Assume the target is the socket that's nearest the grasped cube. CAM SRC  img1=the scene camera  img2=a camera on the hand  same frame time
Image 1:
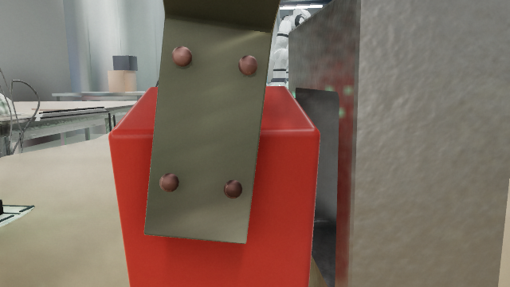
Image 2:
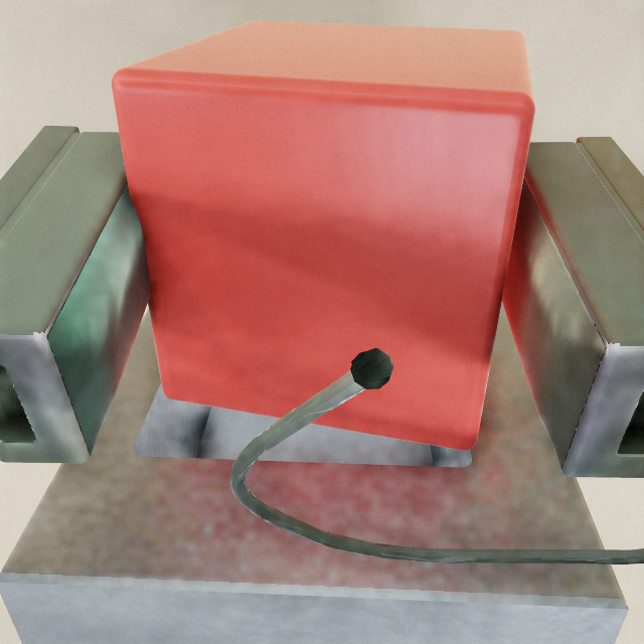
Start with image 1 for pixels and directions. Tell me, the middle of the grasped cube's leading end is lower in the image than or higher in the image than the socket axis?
lower

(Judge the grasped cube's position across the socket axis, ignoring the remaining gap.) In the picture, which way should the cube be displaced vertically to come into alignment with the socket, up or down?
Up

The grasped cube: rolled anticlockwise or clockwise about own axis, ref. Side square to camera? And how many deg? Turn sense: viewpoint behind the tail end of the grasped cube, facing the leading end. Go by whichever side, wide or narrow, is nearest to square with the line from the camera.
27 degrees clockwise

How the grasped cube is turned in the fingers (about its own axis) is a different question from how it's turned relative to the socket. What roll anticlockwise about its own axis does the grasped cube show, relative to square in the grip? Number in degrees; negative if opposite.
-13

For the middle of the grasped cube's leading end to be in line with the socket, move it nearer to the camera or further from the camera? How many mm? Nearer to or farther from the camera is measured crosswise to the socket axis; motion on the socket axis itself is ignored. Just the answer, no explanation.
6.4 mm nearer

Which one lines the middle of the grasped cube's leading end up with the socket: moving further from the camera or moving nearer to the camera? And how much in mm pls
6.4 mm nearer

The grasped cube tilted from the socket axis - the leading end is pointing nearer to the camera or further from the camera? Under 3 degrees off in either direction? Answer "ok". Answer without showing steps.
ok

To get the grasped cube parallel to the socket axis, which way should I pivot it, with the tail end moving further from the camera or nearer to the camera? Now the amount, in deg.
0 degrees

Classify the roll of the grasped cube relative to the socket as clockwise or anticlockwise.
clockwise
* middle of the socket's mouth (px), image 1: (311, 174)
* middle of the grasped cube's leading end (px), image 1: (297, 176)
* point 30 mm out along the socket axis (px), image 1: (212, 177)
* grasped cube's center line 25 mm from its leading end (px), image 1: (220, 179)
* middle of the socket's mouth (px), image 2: (310, 360)
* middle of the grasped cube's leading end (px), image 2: (344, 341)
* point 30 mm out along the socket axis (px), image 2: (308, 205)
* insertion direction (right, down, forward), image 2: [0.00, 0.85, 0.53]
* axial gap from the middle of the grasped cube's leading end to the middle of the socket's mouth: 2.9 mm
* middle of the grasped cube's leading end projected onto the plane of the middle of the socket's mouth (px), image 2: (343, 354)
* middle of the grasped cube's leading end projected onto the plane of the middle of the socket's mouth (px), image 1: (306, 176)
